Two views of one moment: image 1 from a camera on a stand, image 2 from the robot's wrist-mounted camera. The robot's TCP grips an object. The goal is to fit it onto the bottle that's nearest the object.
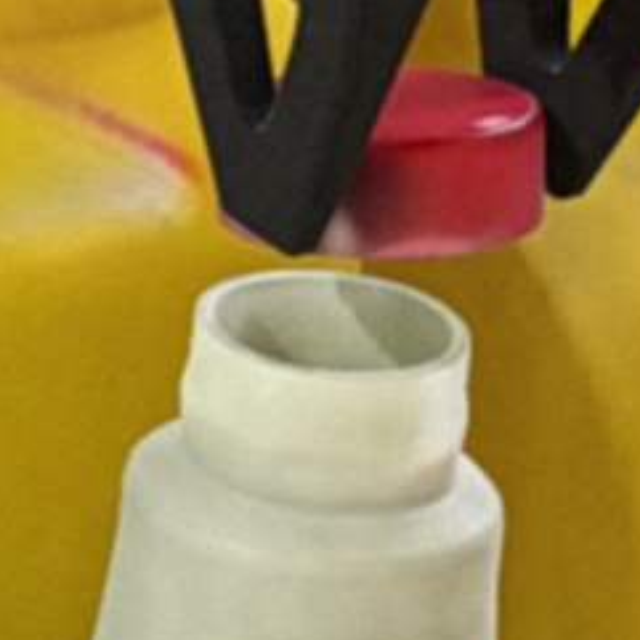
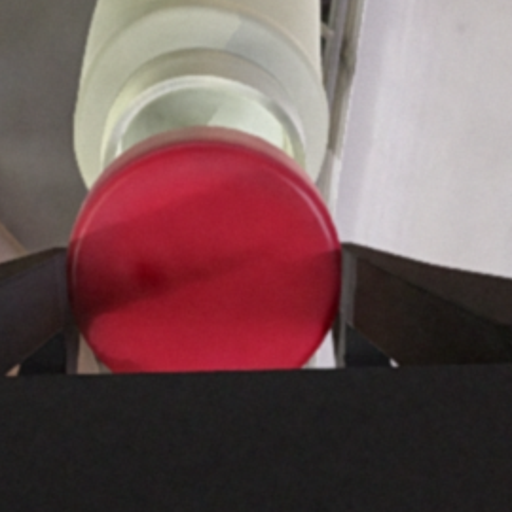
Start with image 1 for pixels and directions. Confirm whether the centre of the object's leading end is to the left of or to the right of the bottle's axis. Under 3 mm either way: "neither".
Right

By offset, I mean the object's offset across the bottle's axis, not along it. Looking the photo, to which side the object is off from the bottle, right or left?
Right

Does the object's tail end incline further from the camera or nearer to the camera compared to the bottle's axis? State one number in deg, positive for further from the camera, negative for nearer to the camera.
+6

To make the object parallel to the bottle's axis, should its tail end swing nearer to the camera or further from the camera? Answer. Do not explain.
Nearer

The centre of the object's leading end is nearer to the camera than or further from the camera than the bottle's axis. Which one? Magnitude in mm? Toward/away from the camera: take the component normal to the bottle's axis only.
Nearer, 5 mm

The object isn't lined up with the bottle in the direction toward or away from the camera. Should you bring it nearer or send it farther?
Farther

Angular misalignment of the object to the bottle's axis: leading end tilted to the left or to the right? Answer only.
Right
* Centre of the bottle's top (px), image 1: (333, 322)
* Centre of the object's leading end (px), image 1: (380, 215)
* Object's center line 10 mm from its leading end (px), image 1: (380, 133)
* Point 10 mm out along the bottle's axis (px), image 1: (342, 245)
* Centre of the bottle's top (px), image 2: (204, 176)
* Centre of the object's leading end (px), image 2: (205, 255)
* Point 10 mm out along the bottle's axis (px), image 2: (205, 198)
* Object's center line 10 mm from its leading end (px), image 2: (205, 274)
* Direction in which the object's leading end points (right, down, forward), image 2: [-0.07, -0.30, 0.95]
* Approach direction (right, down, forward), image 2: [-0.08, -0.43, 0.90]
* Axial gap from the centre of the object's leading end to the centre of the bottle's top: 16 mm
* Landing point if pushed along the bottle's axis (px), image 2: (204, 214)
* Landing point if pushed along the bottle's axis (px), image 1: (365, 342)
